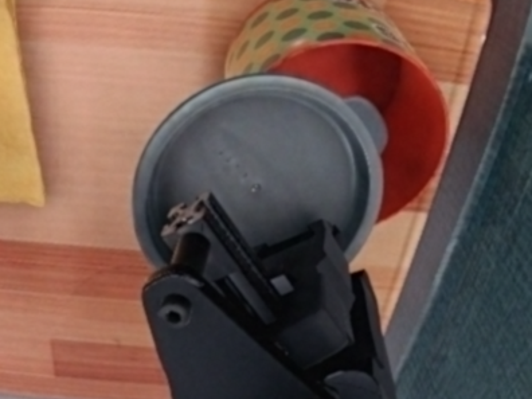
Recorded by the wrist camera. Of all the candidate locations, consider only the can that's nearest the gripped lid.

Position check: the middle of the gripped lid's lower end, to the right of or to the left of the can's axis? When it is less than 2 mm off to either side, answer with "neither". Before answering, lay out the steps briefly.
Leading end at (256, 192), can at (342, 145)
Gap along the axis ≈ 14.6 mm
Pushed straight in, it lands at (253, 162)
Its miss has a component of 90.5 px left
Scale that way ≈ 3.56 px/mm
Offset = 90.5 / 3.56 = 25.4 mm
Answer: left
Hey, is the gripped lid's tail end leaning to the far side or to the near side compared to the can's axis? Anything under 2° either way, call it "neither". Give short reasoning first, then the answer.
Leading end at (256, 192)
10 mm back along its center line: (265, 207)
If it were straight, that would be at (259, 214)
The difference has a component of 4.6 px to the near side
At about 3.26 px/mm, that's 4.6 / 3.26 = 1.4 mm
Its tail end leans asin(1.4 / 10) = 8° that way, so its leading end points to the far side
Answer: near side
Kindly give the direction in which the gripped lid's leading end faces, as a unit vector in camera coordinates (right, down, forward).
[-0.23, -0.40, 0.89]
